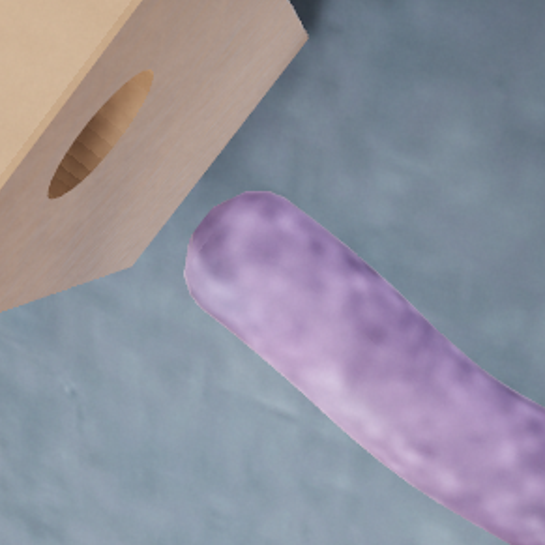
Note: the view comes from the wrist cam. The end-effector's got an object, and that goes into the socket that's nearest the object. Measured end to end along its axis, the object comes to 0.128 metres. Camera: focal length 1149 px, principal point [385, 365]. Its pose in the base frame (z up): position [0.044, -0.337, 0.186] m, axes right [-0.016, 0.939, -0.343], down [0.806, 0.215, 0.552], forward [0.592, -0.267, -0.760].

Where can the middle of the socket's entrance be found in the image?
[101, 135]
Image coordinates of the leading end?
[204, 218]
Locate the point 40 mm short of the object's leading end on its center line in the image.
[485, 451]
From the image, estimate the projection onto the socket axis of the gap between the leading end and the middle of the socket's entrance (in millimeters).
14.1 mm
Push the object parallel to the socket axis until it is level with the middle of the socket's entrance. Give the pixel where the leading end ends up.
[96, 132]
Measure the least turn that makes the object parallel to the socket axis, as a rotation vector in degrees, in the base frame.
[2, -1, 4]
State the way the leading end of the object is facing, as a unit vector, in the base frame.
[-0.60, -0.80, 0.05]
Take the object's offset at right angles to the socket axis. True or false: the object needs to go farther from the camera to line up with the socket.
True
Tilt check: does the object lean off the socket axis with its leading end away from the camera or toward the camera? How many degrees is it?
toward, 4.3 degrees
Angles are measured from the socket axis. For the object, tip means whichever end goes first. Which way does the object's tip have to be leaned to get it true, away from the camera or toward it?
Away
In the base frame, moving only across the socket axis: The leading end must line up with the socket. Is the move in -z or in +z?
-z
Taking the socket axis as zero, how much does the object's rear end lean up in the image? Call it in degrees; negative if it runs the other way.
-1.0
